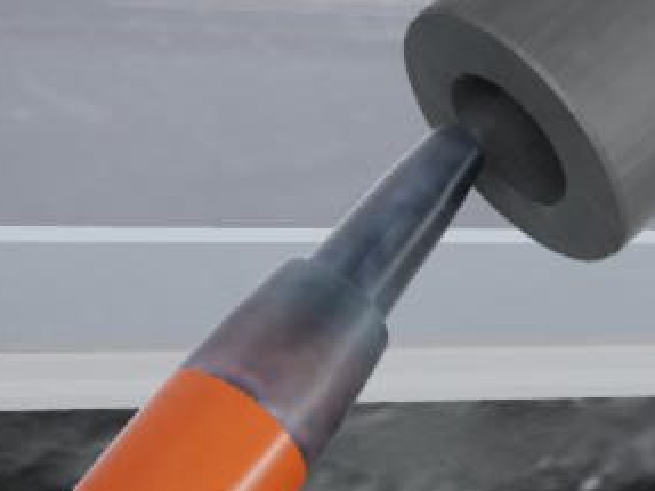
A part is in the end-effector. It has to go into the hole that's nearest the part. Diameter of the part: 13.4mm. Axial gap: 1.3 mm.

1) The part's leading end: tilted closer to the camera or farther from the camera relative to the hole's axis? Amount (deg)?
13° farther

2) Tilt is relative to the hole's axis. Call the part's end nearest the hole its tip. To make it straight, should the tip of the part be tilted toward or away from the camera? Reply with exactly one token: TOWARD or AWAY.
TOWARD

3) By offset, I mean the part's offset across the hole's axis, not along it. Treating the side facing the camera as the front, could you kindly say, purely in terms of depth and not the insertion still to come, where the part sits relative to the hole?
Behind it

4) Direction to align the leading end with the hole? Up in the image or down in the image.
down

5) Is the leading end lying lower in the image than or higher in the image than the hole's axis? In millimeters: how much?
2.6 mm higher

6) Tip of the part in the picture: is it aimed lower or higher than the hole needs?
higher

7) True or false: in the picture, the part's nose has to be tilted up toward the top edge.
False
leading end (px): [471, 131]
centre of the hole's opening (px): [507, 140]
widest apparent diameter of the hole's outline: 162 px
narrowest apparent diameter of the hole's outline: 65 px
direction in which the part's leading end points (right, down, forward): [0.53, -0.63, 0.57]
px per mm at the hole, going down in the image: 11.2
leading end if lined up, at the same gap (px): [497, 148]
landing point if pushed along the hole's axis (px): [481, 123]
